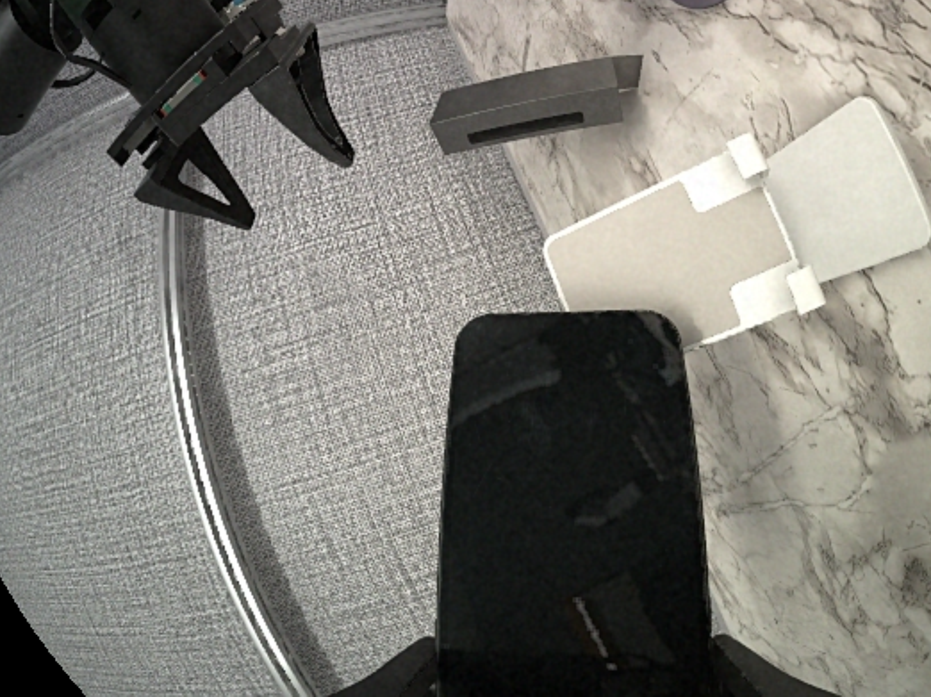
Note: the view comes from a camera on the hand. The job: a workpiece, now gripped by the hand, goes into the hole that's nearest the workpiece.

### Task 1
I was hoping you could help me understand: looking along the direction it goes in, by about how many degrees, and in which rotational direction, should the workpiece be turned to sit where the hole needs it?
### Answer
11.0° counterclockwise

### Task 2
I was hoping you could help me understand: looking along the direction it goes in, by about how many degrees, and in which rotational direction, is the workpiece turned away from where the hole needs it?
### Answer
11.0° clockwise

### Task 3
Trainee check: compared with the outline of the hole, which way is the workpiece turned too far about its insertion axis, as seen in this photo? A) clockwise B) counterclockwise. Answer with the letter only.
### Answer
A

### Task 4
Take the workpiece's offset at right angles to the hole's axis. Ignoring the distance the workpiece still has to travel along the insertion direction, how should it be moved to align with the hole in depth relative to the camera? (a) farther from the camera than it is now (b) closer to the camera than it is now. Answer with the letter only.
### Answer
a

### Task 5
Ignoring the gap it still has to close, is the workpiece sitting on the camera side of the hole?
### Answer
Yes

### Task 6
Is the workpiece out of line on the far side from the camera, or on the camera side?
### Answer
On the camera side, 30.5 mm.

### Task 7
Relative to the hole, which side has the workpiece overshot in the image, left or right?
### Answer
Right

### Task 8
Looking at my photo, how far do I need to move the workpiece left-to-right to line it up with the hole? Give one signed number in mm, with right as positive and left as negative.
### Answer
-21.5 mm
